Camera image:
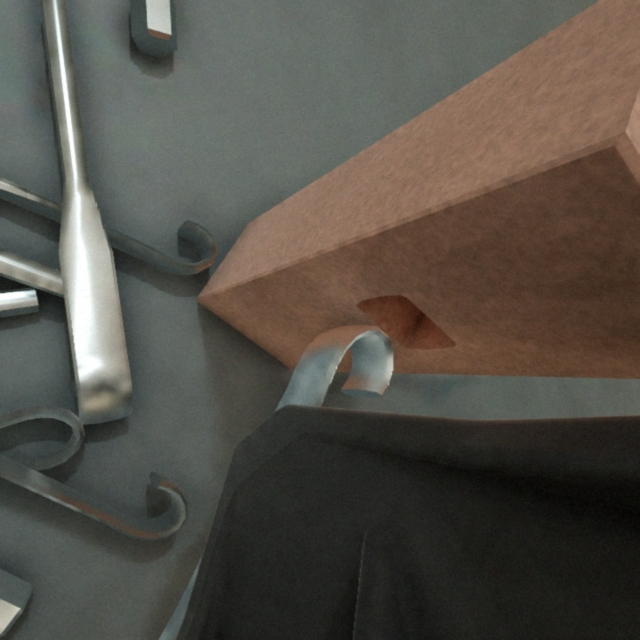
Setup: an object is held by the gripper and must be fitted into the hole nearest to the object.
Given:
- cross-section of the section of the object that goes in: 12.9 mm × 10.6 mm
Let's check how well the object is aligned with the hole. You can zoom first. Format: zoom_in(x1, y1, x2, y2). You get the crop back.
zoom_in(240, 190, 490, 440)
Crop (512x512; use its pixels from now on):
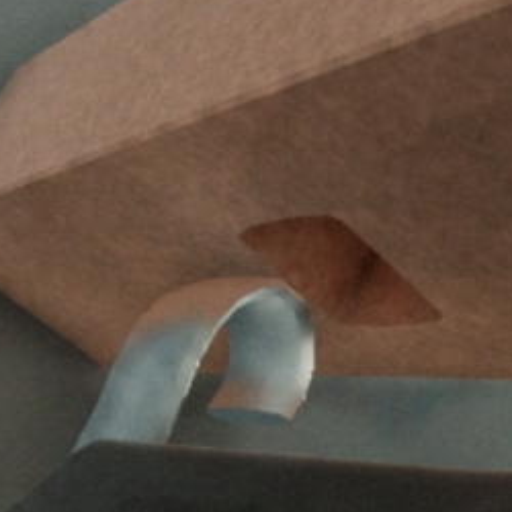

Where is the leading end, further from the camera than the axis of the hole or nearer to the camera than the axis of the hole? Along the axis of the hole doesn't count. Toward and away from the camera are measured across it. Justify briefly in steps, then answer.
Leading end at (257, 289), hole at (337, 275)
Gap along the axis ≈ 2.1 mm
Pushed straight in, it lands at (267, 269)
Its miss has a component of 25.0 px further from the camera
Scale that way ≈ 5.04 px/mm
Offset = 25.0 / 5.04 = 5.0 mm
Answer: Further

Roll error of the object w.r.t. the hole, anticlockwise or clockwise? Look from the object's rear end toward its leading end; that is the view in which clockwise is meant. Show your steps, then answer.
Across its leading end, its midline runs from (229, 263) to (284, 313)
Matched to the hole, that would run from (227, 264) to (285, 312)
So it's rolled about 3° clockwise
Answer: Clockwise

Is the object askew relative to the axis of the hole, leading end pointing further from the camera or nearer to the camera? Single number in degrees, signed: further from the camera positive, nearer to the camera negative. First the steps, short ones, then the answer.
If it were straight, the object would be seen about 67° from end-on
It's seen about 66° from end-on
Its rear end leans 67 - 66 = 1° nearer to the camera, so its leading end points further from the camera
Answer: 1

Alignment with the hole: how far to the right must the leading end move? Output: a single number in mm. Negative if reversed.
5.4

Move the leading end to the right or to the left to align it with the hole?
Right
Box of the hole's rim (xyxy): [229, 210, 452, 327]
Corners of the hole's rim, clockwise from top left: (229, 229), (331, 210), (452, 323), (342, 327)
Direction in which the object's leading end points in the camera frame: [0.44, -0.81, 0.39]
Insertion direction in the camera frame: [0.45, -0.81, 0.37]
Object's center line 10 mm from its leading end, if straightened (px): (206, 389)
